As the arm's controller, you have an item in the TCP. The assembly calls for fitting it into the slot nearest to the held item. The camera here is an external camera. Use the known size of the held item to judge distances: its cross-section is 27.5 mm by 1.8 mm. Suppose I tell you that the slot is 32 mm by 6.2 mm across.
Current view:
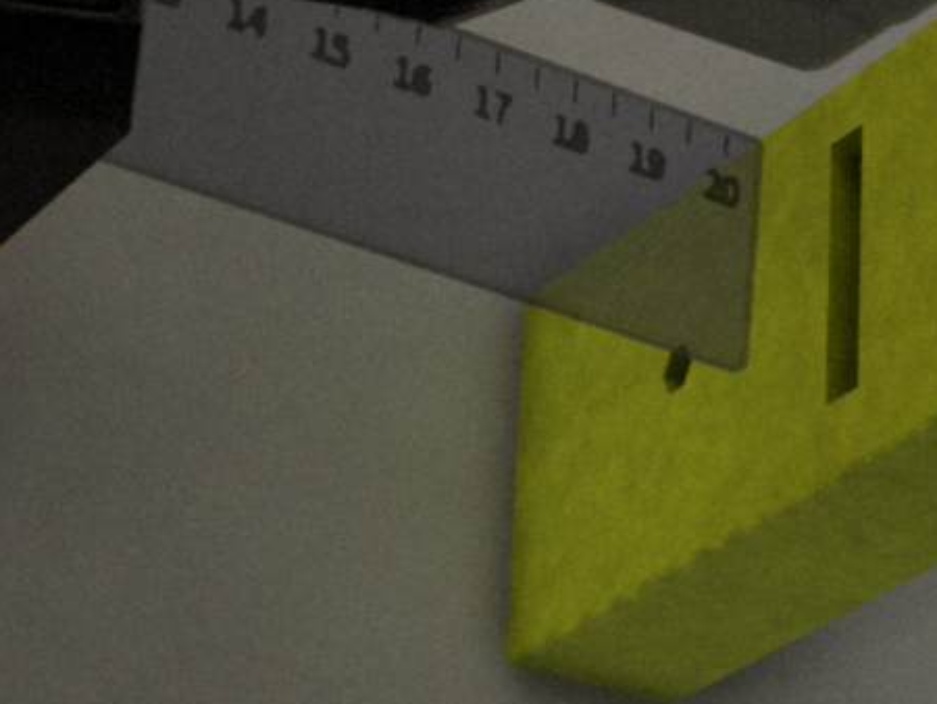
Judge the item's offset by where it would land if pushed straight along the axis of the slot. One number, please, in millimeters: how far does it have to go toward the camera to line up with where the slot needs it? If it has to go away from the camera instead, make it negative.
+4 mm
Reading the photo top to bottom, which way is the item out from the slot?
Toward the bottom
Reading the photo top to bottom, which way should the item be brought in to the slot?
Toward the top
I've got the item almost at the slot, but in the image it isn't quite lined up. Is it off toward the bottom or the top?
bottom
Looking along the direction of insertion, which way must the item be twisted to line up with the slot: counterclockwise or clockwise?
counterclockwise
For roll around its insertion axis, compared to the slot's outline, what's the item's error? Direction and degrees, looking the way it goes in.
Clockwise 3°
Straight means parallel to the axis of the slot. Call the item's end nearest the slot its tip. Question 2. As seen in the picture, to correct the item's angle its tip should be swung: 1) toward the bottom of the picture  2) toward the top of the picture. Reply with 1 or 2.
2
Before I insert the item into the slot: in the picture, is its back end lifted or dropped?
Lifted
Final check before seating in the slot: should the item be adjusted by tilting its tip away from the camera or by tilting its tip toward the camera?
It should be adjusted by tilting its tip 3° toward the camera.
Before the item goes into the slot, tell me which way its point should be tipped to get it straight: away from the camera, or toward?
Toward
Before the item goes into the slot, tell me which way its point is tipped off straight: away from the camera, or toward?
Away
